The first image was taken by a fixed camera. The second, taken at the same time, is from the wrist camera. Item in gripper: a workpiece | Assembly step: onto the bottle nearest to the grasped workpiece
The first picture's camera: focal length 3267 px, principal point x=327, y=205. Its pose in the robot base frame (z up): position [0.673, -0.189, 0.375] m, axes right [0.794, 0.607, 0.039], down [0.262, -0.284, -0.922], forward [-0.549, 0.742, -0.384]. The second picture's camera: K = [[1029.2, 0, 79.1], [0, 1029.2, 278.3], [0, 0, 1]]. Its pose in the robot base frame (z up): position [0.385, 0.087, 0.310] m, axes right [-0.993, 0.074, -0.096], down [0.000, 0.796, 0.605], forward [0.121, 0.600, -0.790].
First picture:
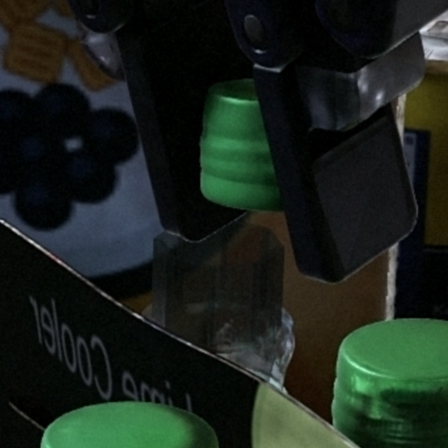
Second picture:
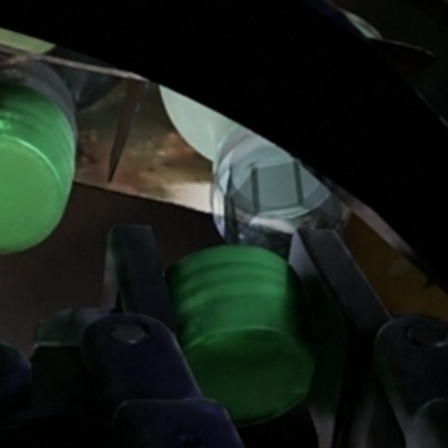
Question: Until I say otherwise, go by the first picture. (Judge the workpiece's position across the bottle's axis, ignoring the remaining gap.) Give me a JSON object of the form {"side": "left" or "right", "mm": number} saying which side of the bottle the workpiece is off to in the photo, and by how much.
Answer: {"side": "right", "mm": 9.7}

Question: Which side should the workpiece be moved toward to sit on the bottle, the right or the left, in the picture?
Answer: left

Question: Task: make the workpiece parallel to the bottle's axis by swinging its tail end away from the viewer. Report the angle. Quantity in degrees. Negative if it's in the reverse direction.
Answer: -11.2

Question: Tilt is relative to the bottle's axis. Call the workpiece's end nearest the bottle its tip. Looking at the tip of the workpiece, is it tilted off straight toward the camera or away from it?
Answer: Toward

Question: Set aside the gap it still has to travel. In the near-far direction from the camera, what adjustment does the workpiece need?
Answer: Move it farther from the camera.
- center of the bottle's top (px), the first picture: x=218, y=242
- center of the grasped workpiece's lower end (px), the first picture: x=280, y=198
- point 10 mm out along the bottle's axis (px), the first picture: x=220, y=185
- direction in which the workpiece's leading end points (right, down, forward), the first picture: [-0.04, 0.98, 0.20]
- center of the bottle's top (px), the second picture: x=286, y=251
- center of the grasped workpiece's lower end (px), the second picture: x=223, y=297
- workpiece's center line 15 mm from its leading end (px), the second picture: x=236, y=369
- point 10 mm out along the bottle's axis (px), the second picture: x=290, y=287
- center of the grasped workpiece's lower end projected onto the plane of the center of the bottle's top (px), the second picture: x=223, y=261
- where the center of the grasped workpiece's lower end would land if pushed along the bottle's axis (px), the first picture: x=278, y=256
